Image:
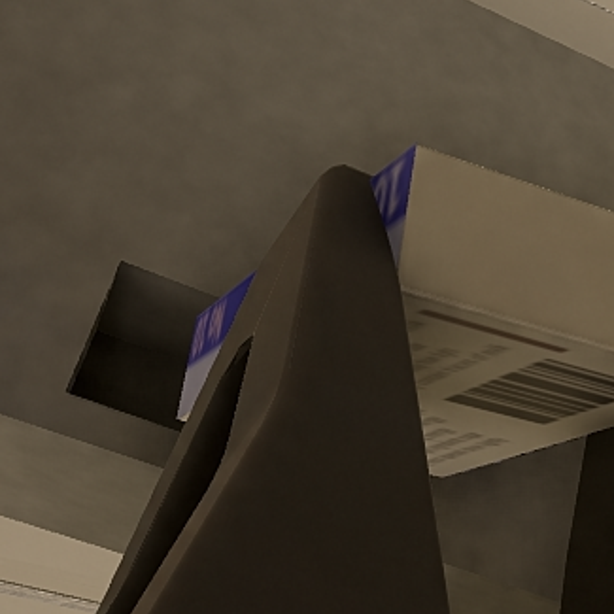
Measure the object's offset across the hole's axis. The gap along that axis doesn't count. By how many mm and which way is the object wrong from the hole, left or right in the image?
6.8 mm right
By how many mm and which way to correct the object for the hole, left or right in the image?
6.8 mm left
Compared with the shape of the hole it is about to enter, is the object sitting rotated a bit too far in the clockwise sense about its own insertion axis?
No
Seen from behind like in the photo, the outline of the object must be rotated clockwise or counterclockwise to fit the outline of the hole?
clockwise
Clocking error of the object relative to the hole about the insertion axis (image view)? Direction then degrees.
CCW 10 deg
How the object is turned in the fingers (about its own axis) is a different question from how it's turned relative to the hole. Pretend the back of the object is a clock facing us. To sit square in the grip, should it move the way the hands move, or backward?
It should move the way the hands move, 4°.
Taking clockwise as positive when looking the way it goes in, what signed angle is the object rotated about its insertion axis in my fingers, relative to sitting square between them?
-4°
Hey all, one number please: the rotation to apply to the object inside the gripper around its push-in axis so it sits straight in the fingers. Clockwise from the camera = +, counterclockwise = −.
4°
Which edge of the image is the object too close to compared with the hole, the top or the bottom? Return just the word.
bottom
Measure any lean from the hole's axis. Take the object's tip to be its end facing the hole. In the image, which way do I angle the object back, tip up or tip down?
Tip down
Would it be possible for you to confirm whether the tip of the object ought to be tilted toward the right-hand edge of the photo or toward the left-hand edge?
It ought to be tilted toward the right-hand edge.
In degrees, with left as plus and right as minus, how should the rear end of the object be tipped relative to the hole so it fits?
+6°
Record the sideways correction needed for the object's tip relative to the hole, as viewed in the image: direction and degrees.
Right, 6°
